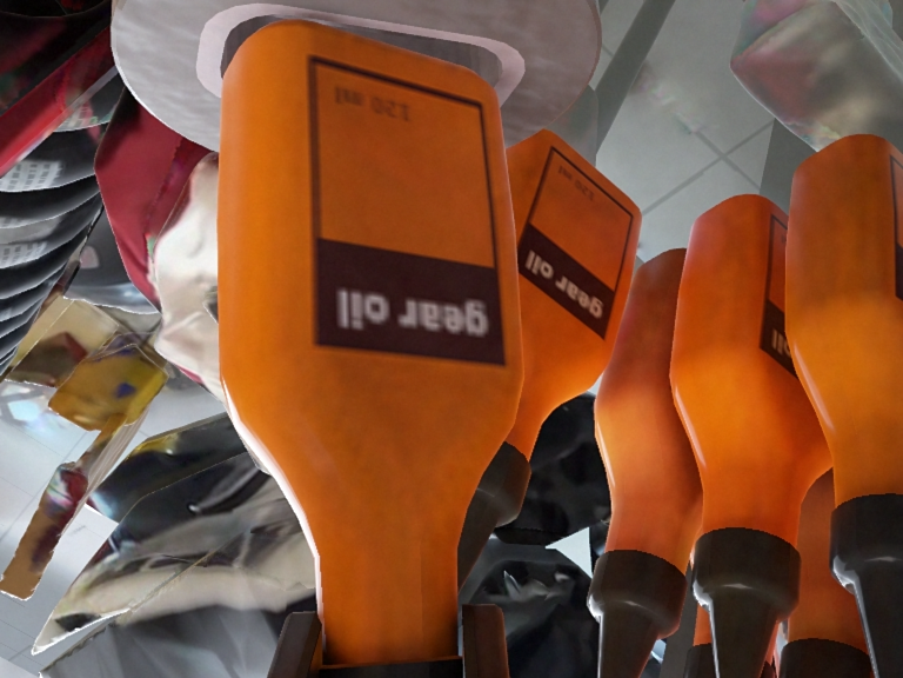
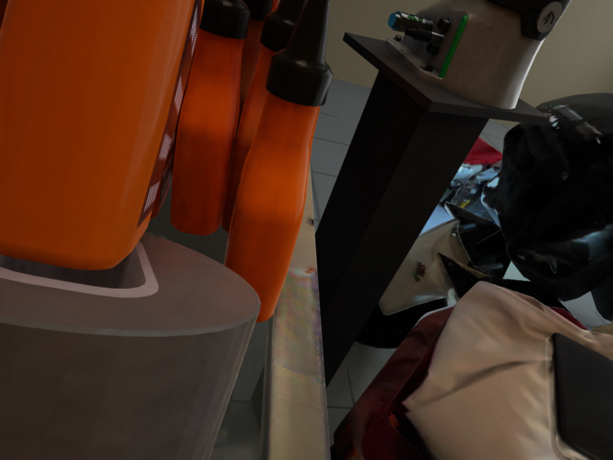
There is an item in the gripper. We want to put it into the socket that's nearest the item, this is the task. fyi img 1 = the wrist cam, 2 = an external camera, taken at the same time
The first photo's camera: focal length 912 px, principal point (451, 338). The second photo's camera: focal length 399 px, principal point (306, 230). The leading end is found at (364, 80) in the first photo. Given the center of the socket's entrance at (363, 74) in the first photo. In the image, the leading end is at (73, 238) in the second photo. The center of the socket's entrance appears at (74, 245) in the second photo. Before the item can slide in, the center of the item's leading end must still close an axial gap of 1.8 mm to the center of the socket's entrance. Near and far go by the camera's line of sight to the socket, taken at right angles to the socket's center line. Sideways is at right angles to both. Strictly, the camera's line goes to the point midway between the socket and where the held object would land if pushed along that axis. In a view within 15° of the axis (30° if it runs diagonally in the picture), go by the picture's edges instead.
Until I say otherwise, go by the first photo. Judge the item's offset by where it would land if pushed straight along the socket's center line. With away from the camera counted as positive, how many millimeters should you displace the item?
1 mm
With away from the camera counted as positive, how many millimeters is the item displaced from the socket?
-1 mm
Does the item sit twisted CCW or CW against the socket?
It sits twisted 11° CW.
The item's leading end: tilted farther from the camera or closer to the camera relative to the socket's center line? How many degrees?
Farther, 3 deg
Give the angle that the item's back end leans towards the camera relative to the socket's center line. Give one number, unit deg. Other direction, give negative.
3
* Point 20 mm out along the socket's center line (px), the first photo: (366, 159)
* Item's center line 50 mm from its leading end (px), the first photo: (374, 301)
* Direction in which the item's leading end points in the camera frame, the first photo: [-0.07, -0.94, 0.32]
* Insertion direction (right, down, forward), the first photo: [-0.06, -0.96, 0.27]
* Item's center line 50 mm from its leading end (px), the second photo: (121, 42)
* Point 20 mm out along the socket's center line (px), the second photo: (97, 171)
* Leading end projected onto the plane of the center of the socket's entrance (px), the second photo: (71, 244)
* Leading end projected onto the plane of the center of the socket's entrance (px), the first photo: (363, 72)
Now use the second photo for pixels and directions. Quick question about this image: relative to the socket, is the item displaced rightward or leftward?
It's displaced leftward.
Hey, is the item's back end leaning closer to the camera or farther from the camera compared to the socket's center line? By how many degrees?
0 deg
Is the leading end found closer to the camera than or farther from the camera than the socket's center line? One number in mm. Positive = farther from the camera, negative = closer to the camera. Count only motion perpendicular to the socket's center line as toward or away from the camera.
0
